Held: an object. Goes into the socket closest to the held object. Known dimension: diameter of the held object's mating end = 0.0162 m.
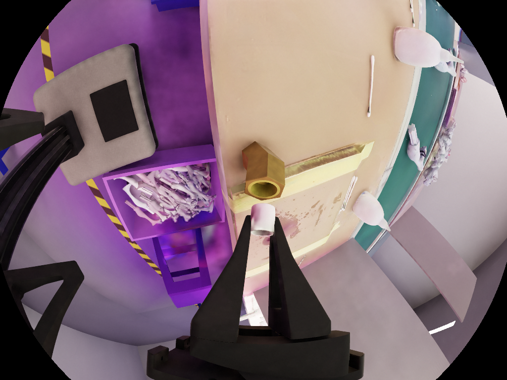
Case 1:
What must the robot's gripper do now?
Swing the object's rear end 4° to the near side, pivoting on its leading end. Shift the object 8.6 mm to the near side. Then slide it straight in.

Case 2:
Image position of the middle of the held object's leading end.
(263, 207)

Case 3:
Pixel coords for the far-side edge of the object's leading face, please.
(263, 212)

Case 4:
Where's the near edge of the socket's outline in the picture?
(264, 181)

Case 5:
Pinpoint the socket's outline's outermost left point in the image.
(250, 189)

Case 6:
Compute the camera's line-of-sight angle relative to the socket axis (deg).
56

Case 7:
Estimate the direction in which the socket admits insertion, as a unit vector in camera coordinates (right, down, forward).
[0.08, -0.83, 0.55]

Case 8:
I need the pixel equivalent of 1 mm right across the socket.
1.5

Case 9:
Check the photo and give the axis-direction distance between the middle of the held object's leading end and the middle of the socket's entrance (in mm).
8.8

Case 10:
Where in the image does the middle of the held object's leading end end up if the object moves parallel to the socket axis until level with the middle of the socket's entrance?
(263, 196)
